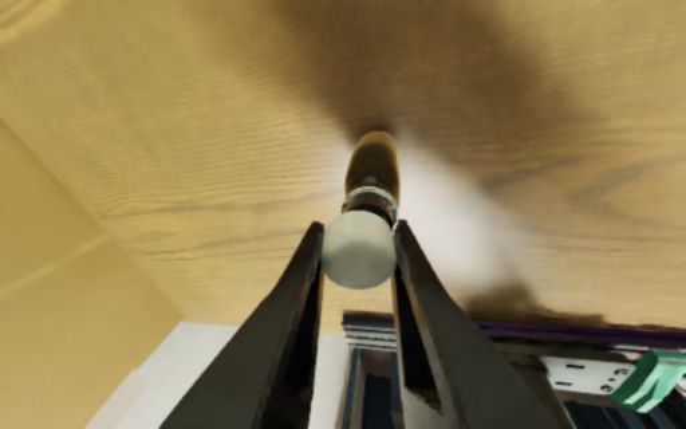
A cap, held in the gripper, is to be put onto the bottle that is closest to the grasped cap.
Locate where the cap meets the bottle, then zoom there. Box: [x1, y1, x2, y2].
[300, 150, 440, 290]
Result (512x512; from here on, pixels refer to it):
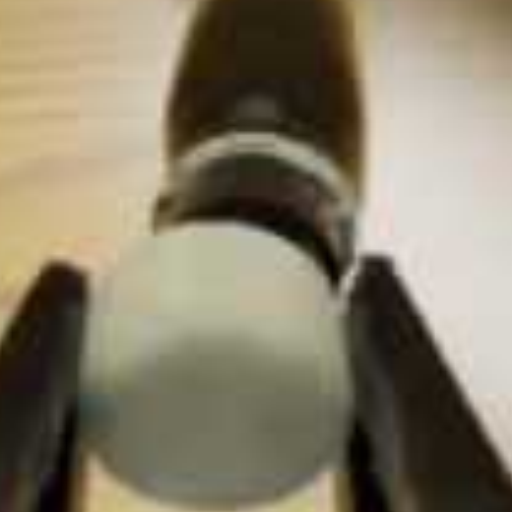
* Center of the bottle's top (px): (243, 284)
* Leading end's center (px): (212, 326)
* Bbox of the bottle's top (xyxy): [150, 200, 341, 358]
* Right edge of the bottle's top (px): (339, 303)
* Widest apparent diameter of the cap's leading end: 250 px
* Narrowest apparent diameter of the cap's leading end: 195 px
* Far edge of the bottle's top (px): (228, 355)
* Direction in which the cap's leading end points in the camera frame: [0.05, -0.54, 0.84]
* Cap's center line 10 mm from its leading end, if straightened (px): (199, 384)
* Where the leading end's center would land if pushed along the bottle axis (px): (221, 285)
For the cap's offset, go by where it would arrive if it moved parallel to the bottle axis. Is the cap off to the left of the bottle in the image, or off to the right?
It's off to the left.
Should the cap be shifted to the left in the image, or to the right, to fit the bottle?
It should be shifted to the right.
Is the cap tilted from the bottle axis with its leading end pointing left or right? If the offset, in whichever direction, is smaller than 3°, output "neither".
Left
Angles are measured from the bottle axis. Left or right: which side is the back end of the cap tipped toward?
Right
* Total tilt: 8°
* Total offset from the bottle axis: 3 mm
